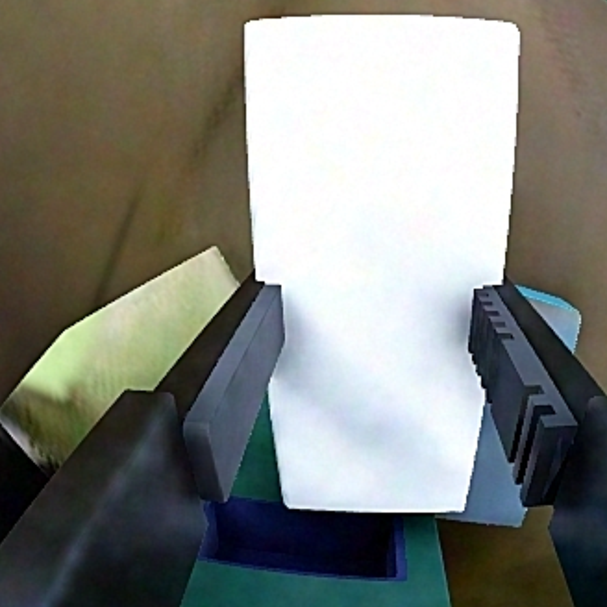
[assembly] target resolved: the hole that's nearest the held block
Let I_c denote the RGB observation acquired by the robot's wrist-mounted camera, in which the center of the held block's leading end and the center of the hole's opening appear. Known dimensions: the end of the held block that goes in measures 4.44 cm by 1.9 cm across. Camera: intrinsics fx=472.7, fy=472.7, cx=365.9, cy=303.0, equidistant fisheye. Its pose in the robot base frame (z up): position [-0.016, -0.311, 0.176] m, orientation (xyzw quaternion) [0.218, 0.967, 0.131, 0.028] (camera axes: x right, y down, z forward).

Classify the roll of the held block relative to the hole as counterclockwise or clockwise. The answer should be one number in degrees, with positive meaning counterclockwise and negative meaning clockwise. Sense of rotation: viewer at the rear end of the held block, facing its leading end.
-1
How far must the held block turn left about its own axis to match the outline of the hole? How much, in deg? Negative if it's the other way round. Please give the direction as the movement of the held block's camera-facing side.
-1
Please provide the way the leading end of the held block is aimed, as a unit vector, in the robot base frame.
[0.43, 0.90, -0.12]
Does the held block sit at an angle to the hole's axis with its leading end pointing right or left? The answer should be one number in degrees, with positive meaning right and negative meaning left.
5
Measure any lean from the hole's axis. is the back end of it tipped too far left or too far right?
left
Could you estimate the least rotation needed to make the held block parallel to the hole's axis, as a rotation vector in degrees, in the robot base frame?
[6, -4, -5]
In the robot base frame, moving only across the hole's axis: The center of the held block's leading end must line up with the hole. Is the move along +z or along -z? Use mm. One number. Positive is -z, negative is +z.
-12.0
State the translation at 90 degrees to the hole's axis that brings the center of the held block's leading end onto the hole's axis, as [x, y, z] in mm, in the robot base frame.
[16.1, -9.4, 12.0]
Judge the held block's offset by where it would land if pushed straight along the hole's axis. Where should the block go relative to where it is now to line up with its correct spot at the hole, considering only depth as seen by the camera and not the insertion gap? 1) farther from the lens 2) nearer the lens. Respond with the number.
2
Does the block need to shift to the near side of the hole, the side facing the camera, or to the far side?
near
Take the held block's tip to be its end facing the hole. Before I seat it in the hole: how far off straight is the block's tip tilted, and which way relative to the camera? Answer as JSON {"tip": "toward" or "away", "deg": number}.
{"tip": "away", "deg": 7}
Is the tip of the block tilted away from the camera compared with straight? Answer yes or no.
yes
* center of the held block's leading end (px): (374, 488)
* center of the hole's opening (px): (296, 536)
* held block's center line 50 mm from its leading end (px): (376, 309)
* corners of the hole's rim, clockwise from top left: (213, 495), (393, 514), (397, 578), (187, 554)
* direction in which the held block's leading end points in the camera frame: [0.00, 0.92, 0.38]
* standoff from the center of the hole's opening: 8.2 mm
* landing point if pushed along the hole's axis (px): (371, 511)
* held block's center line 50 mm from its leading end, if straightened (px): (395, 300)
